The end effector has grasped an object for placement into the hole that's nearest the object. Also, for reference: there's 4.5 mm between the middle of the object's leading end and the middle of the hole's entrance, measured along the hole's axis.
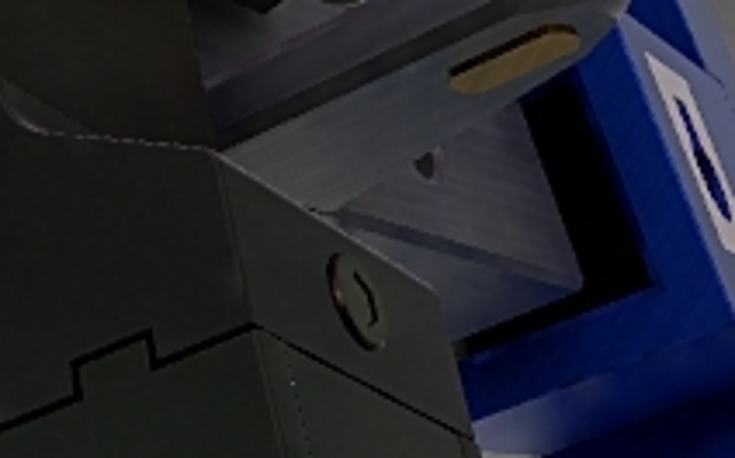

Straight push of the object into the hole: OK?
No. Swing the object's back end 4° toward the viewer, pivoting on its leading end. Move the object 2.1 mm toward the top of the picture and 3.0 mm toward the viewer. Then slide it straight in.
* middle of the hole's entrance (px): (506, 221)
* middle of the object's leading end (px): (452, 226)
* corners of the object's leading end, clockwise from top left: (325, 169), (514, 84), (590, 289), (391, 368)
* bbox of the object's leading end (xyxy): [325, 84, 590, 368]
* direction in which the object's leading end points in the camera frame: [0.55, 0.17, 0.82]
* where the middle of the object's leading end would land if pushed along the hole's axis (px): (469, 232)
